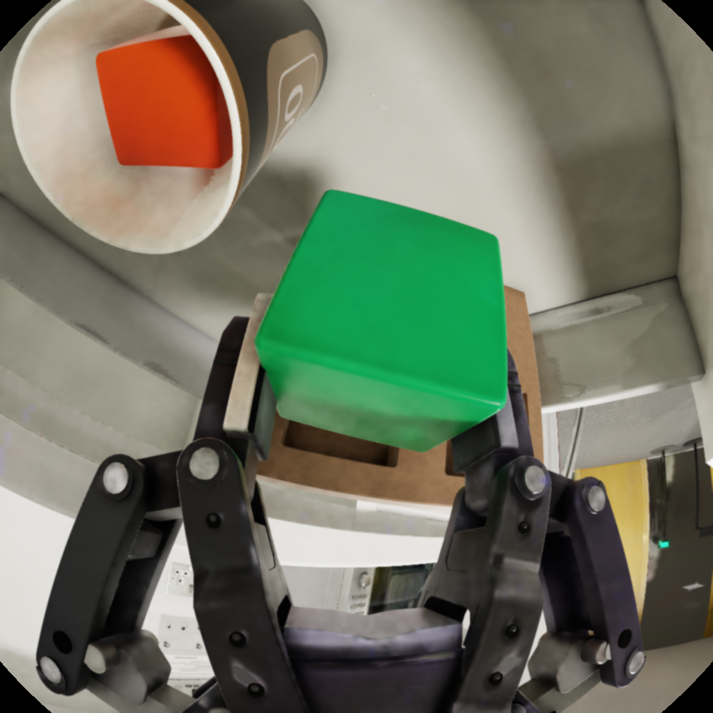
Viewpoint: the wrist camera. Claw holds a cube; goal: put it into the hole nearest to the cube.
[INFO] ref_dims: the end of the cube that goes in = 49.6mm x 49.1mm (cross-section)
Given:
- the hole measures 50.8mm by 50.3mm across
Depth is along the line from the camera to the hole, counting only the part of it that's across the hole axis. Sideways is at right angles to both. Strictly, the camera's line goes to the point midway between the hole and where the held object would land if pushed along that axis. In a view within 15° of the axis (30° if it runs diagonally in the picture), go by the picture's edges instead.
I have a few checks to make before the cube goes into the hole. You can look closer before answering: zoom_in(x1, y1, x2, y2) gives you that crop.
zoom_in(190, 250, 560, 620)
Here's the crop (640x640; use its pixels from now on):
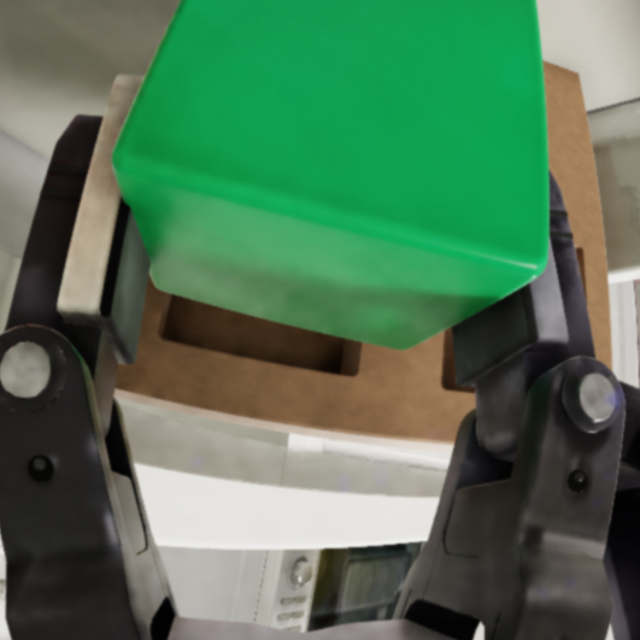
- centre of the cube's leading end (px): [308, 204]
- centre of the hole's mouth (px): [275, 263]
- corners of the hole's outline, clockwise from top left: [201, 158], [376, 198], [357, 377], [155, 337]
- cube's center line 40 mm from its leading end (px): [352, 85]
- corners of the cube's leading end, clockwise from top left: [223, 78], [435, 134], [407, 353], [150, 290]
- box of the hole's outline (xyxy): [155, 158, 376, 377]
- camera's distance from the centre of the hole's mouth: 14.3 cm
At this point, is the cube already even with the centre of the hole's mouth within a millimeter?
no
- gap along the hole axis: 36.1 mm
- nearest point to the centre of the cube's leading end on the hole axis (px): [305, 203]
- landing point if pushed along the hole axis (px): [277, 264]
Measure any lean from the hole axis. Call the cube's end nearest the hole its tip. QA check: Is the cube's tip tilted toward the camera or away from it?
The tip is tilted 3° away from the camera.
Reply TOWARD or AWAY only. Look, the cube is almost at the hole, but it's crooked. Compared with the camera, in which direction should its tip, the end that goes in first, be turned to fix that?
TOWARD
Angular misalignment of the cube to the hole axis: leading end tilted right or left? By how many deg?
right, 3 deg
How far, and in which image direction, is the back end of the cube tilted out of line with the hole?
3° to the left
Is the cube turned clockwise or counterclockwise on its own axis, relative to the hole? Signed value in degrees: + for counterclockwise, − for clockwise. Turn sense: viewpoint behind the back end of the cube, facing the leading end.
-3
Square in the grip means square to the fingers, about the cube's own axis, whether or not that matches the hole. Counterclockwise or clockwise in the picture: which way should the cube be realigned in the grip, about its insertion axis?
counterclockwise
